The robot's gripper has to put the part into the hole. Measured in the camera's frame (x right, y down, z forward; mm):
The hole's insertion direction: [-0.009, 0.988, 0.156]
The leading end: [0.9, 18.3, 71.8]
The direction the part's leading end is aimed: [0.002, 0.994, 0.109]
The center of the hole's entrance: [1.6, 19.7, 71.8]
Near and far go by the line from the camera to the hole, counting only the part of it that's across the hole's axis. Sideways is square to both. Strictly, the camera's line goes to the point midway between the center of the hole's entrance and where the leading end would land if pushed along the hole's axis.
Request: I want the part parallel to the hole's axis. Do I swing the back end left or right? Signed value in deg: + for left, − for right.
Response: -1
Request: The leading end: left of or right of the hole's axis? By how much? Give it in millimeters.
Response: 0.7 mm left
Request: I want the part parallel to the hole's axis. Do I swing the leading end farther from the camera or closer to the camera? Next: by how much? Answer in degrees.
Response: 3 deg farther
